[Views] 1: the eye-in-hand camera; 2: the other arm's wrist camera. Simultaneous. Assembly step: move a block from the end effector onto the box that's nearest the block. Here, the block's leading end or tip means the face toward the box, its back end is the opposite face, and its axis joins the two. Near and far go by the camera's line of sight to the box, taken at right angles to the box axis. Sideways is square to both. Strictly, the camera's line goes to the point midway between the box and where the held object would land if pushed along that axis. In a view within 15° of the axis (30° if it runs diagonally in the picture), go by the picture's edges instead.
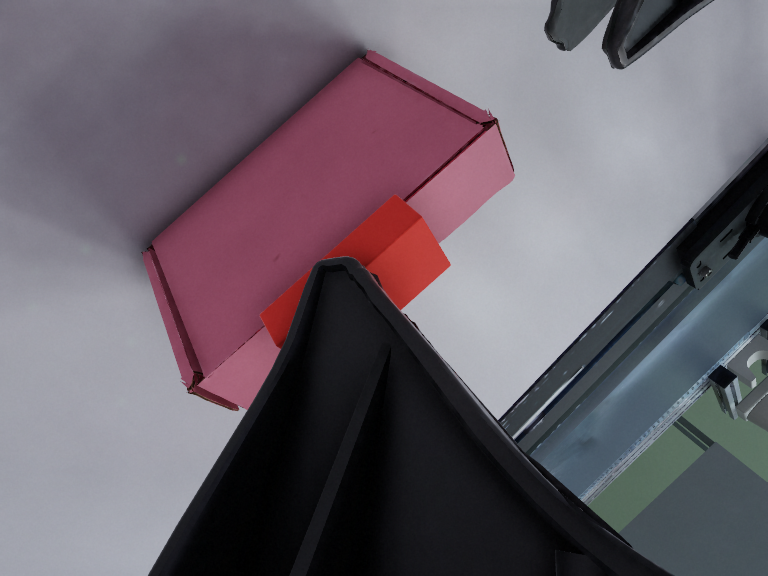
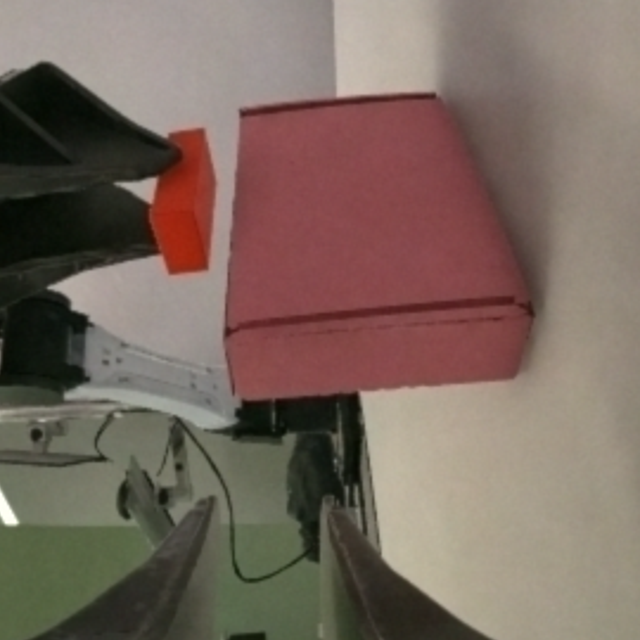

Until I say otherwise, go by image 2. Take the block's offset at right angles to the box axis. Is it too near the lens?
Yes
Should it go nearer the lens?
No
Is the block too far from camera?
No
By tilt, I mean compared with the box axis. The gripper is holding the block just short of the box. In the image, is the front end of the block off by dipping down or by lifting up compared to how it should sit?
up
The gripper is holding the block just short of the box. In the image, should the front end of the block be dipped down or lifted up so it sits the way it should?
down
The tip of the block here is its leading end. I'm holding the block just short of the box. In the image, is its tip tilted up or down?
Up
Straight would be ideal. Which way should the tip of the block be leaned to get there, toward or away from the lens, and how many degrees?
Away from the lens, 2°
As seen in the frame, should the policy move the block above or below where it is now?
Below
